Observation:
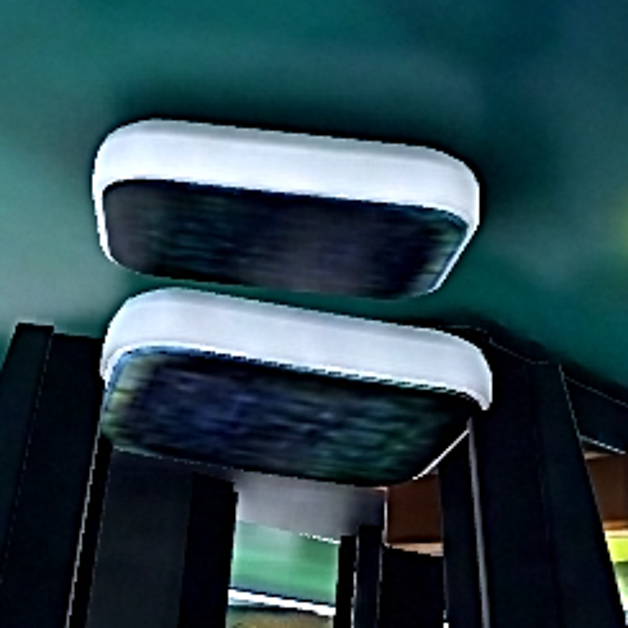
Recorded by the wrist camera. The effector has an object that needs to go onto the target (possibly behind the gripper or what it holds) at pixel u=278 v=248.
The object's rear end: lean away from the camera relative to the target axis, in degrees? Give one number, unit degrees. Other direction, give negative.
-11
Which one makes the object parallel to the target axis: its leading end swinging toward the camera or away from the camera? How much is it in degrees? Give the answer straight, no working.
toward, 11°
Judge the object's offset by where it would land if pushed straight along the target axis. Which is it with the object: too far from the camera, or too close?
Too far from the camera, 7.0 mm.
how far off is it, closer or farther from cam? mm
farther, 7.0 mm
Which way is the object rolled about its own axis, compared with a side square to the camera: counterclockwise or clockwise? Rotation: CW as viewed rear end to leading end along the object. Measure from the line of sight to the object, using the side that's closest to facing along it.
clockwise
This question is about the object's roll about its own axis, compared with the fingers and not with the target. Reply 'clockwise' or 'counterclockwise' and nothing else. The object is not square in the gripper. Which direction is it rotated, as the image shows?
clockwise
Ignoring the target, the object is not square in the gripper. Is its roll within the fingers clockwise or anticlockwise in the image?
Clockwise
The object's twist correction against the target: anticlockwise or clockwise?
The twist correction is anticlockwise.
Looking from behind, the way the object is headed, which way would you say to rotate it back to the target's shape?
Counterclockwise.
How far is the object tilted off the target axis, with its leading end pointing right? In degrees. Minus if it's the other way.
-1
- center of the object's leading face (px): (285, 353)
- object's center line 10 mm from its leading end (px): (280, 423)
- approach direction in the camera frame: [0.08, -0.87, 0.49]
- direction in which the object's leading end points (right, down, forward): [0.06, -0.76, 0.64]
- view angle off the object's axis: 64°
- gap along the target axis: 0.0121 m
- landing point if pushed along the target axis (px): (292, 267)
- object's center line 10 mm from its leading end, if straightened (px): (278, 427)
